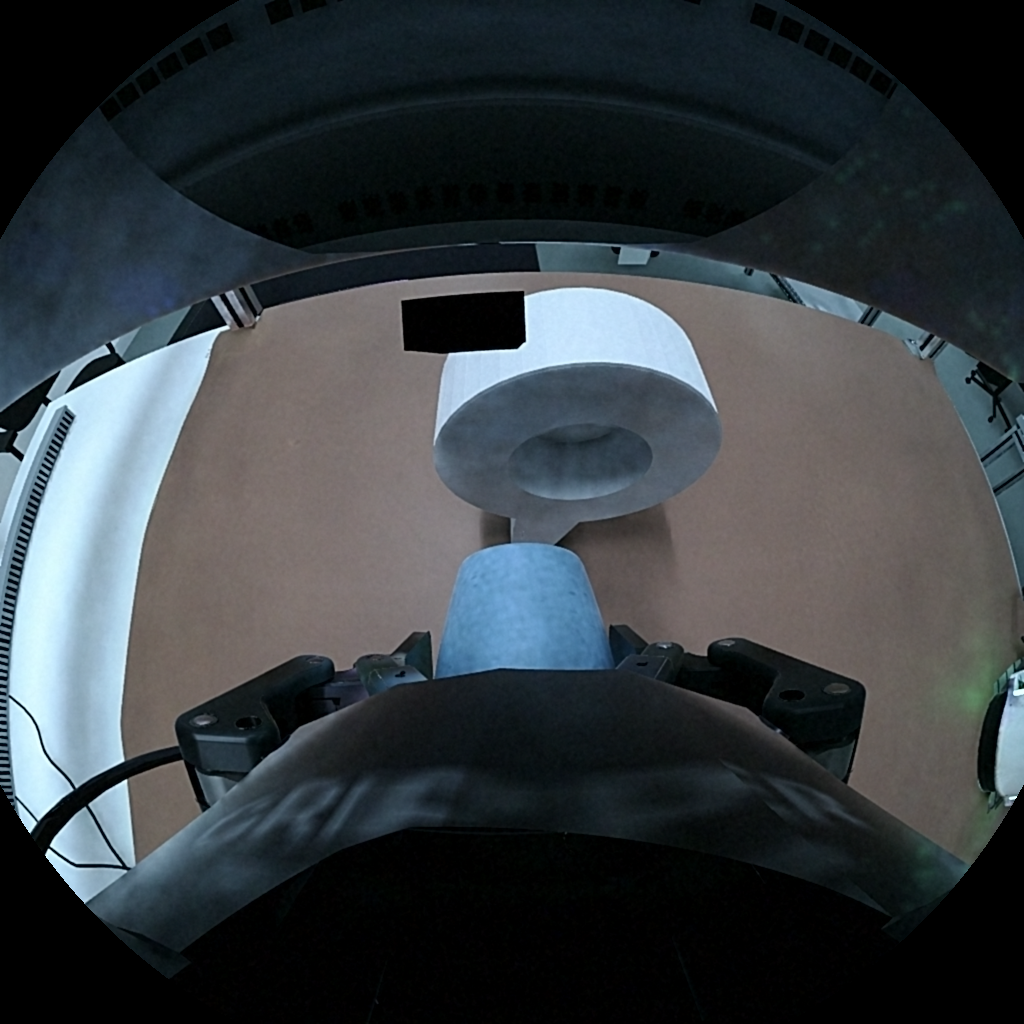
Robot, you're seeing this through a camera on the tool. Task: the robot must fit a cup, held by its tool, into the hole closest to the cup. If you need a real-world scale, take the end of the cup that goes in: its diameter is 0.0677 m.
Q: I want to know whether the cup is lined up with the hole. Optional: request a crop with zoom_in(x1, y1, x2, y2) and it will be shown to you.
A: zoom_in(330, 240, 780, 690)
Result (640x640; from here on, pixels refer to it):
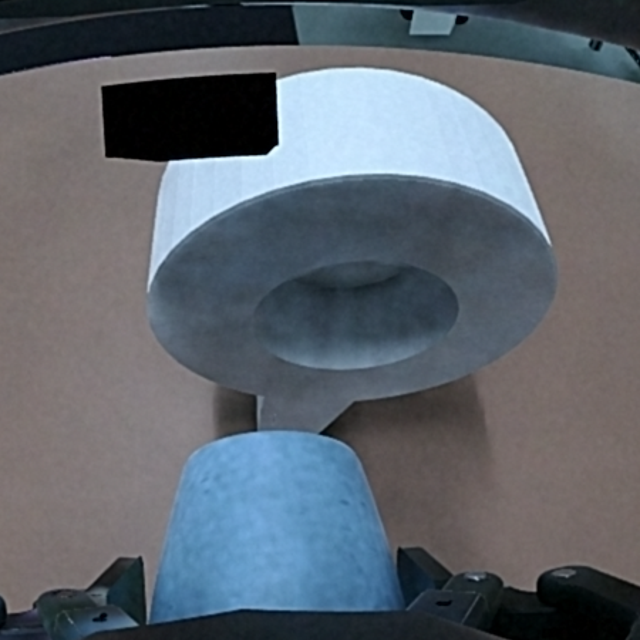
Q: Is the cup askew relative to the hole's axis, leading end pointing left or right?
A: Left
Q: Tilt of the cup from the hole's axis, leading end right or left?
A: Left
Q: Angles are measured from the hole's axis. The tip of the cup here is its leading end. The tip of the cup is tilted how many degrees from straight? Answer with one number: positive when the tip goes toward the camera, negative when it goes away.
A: -7°
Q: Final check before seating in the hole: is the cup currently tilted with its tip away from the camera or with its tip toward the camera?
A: It is tilted with its tip 7° away from the camera.
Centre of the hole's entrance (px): x=356, y=323
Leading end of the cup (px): x=271, y=467
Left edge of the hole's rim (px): x=252, y=330
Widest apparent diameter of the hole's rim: 208 px
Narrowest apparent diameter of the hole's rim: 106 px
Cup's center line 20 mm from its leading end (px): x=274, y=530
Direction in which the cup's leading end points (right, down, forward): [-0.03, -0.85, 0.52]
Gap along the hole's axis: 49.3 mm
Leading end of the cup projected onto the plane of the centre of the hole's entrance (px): x=268, y=326
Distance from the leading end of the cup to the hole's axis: 29.8 mm
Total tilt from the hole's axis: 7°
